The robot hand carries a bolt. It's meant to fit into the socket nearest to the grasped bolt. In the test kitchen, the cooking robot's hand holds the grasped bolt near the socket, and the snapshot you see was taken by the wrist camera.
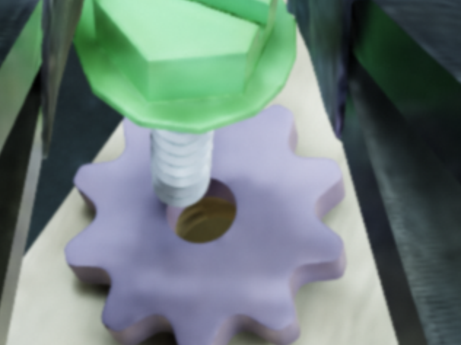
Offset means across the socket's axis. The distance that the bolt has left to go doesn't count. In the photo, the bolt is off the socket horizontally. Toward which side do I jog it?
The right side
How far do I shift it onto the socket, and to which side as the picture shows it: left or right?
1.7 mm to the right
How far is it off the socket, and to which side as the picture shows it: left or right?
1.7 mm to the left
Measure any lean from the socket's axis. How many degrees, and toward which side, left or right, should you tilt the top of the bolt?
11.1 degrees, left
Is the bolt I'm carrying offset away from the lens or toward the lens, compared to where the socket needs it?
It's offset away from the lens.
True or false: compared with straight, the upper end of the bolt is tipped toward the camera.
True
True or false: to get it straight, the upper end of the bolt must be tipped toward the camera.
False
